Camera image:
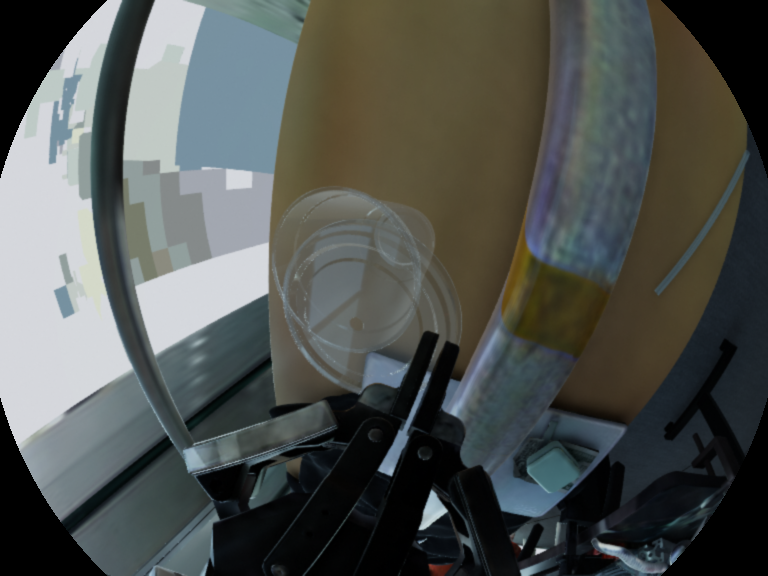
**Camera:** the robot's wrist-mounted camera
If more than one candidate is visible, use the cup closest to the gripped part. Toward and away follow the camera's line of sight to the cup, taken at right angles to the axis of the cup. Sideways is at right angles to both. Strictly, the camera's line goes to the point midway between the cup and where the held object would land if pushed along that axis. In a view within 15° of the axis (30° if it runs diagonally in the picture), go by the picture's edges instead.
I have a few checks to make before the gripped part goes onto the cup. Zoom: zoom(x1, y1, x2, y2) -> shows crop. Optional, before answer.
zoom(170, 60, 610, 500)
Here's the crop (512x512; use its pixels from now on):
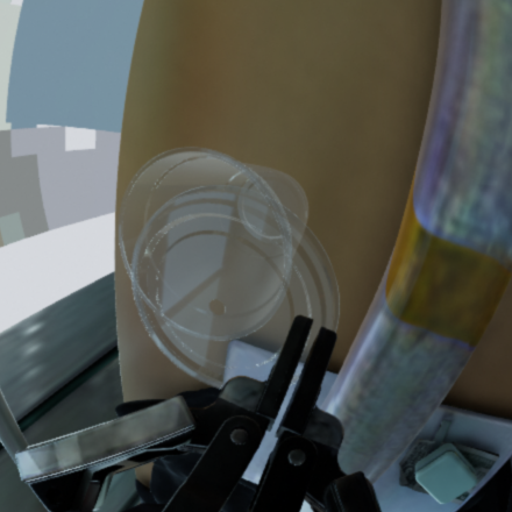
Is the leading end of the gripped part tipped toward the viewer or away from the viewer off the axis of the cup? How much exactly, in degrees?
2 deg away
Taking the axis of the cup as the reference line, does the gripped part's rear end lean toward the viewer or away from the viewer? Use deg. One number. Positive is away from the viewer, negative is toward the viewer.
-2
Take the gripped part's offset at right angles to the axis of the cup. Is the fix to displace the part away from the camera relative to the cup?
Yes
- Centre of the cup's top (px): (191, 251)
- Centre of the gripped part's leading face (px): (225, 299)
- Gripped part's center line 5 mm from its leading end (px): (220, 304)
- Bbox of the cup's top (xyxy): [117, 147, 291, 340]
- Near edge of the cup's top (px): (268, 189)
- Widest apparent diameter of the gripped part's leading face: 221 px
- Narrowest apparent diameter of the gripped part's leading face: 183 px
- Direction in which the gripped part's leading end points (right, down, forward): [0.36, -0.33, 0.87]
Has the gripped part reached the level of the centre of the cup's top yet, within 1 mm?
No
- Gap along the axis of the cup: 5.1 mm
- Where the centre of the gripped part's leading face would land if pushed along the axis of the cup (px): (230, 294)
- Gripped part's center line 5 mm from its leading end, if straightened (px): (219, 304)
